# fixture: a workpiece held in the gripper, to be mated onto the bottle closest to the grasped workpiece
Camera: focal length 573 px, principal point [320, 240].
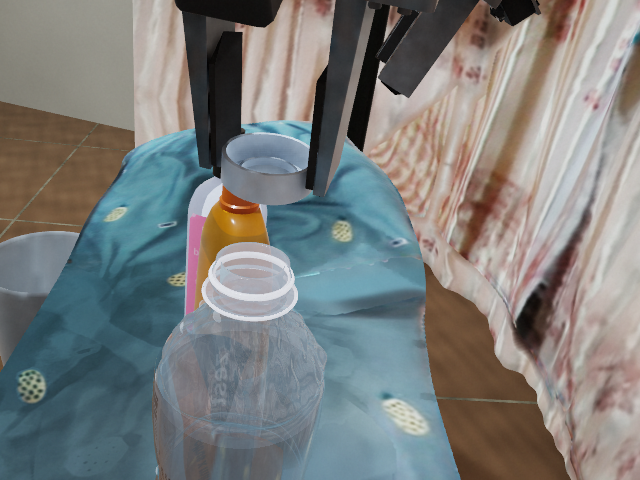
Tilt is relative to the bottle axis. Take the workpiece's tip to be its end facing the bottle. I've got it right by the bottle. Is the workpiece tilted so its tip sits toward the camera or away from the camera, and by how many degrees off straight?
Tip away from the camera, 6°
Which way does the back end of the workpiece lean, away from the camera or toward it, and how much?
Toward the camera, 6 degrees.
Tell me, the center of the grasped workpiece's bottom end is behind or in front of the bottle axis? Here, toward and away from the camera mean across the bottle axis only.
In front
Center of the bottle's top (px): [253, 260]
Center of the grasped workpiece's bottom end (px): [267, 182]
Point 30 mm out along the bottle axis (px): [259, 193]
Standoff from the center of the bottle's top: 36.2 mm
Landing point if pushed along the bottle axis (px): [258, 265]
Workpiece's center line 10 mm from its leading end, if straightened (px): [269, 156]
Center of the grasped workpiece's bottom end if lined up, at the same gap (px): [261, 178]
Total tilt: 6°
